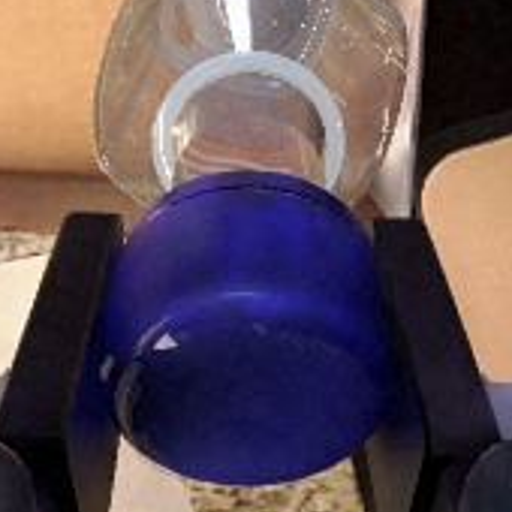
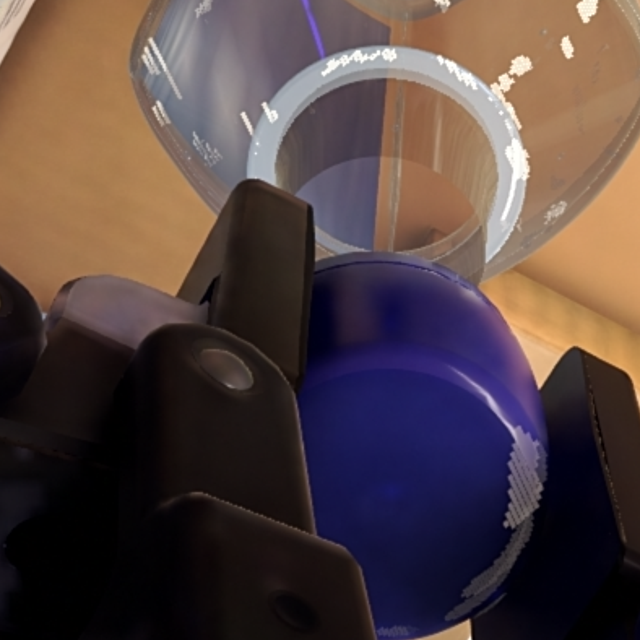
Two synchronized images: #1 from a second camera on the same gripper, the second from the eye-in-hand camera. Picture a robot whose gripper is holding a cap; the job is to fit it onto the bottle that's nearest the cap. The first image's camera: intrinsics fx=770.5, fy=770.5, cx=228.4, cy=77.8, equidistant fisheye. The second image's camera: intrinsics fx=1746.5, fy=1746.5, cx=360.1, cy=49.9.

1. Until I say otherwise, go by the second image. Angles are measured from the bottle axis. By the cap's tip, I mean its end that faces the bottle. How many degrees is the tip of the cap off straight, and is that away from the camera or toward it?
8°, away from the camera
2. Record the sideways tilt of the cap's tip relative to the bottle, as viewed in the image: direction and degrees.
Left, 5°
